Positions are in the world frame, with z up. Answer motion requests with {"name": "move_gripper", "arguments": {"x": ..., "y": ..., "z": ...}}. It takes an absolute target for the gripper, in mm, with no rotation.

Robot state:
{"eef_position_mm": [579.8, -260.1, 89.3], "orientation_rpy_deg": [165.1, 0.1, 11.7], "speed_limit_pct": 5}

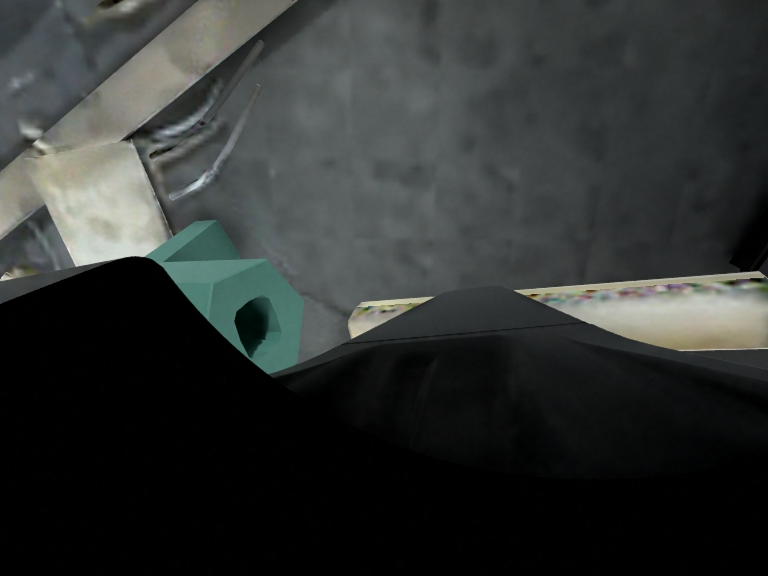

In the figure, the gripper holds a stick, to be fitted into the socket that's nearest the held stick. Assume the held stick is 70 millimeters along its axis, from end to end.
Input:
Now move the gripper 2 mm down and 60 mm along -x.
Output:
{"name": "move_gripper", "arguments": {"x": 519.8, "y": -260.1, "z": 87.3}}
